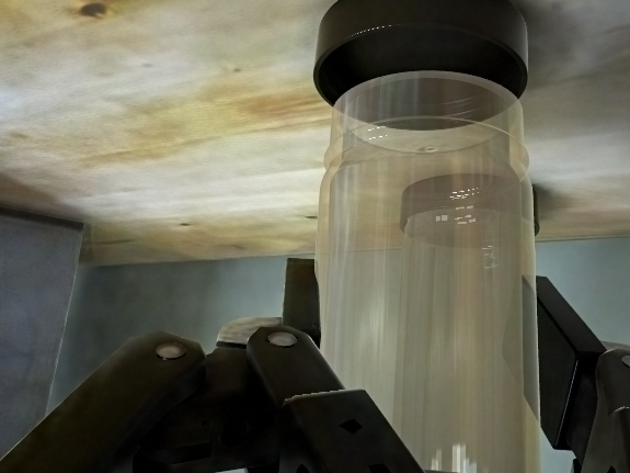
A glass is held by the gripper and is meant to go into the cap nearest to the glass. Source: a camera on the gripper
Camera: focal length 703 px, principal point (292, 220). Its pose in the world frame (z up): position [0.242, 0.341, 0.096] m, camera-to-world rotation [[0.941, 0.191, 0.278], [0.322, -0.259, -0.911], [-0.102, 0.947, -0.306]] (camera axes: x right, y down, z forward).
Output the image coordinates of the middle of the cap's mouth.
(417, 84)
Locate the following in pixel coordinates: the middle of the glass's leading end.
(424, 118)
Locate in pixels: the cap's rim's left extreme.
(317, 83)
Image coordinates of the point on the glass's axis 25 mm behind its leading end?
(422, 217)
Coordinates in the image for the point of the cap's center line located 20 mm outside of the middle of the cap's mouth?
(413, 163)
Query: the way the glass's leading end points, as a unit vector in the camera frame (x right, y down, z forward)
[0.07, -0.95, 0.31]
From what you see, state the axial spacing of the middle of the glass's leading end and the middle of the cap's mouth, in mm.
6.1
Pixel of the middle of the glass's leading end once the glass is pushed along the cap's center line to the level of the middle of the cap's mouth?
(425, 95)
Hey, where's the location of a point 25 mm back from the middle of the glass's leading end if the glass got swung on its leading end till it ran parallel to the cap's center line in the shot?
(419, 217)
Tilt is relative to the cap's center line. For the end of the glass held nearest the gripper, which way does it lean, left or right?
right
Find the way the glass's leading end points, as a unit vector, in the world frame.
[-0.02, -0.01, -1.00]
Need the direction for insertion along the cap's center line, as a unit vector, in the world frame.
[0.00, 0.00, -1.00]
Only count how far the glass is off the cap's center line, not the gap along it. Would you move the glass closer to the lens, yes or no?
Yes
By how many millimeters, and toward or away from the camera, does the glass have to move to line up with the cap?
5.2 mm toward the camera.
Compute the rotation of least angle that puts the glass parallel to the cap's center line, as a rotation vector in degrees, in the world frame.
[1, -1, 0]
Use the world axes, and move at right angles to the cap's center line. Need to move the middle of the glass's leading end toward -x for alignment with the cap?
yes
